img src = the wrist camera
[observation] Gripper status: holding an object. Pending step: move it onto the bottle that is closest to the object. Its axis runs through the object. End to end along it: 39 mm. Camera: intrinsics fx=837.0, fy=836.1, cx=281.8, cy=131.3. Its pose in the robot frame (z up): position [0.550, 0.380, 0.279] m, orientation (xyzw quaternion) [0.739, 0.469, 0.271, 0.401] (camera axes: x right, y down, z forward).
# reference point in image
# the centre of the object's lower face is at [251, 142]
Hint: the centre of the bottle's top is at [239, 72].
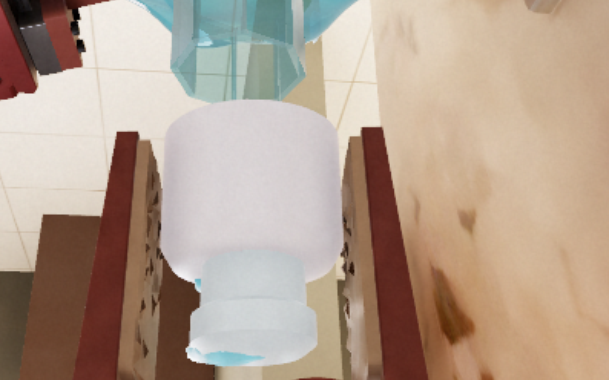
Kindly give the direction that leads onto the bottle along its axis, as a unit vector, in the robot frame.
[0.00, 0.00, -1.00]
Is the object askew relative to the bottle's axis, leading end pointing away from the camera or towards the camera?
Towards
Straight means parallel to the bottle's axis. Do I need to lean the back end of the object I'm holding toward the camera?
Yes.
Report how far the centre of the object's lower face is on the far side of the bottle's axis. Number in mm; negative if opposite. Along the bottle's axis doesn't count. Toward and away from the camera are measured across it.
0
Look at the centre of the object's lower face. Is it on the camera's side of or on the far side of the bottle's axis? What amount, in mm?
0 mm
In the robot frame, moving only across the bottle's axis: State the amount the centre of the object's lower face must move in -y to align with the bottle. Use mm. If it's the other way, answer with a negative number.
2
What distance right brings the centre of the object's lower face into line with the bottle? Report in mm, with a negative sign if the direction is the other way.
-2
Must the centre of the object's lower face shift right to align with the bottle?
No
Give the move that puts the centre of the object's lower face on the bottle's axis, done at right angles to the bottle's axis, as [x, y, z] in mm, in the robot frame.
[-0.9, -2.2, 0.0]
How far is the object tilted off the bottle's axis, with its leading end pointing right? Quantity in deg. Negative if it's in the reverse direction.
0.0
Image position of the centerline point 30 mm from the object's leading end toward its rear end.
[252, 307]
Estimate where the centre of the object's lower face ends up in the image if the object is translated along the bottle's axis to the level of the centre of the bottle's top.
[251, 71]
